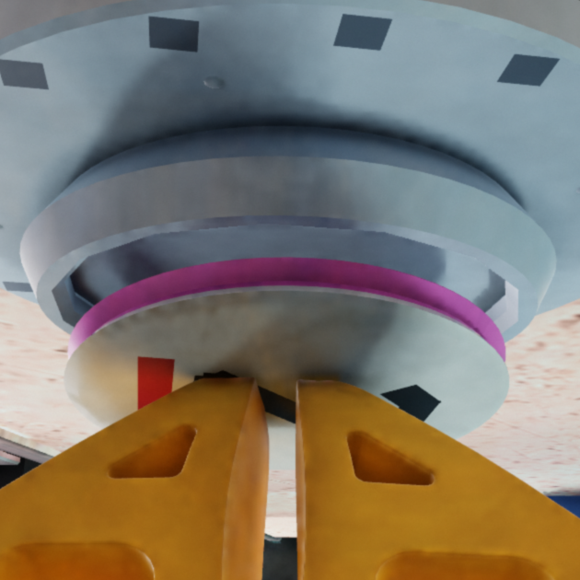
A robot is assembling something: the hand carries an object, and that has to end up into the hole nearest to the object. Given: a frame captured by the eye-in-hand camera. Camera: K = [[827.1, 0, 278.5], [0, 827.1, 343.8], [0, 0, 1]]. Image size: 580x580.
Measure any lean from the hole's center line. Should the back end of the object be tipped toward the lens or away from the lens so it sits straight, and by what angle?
Away from the lens, 10°
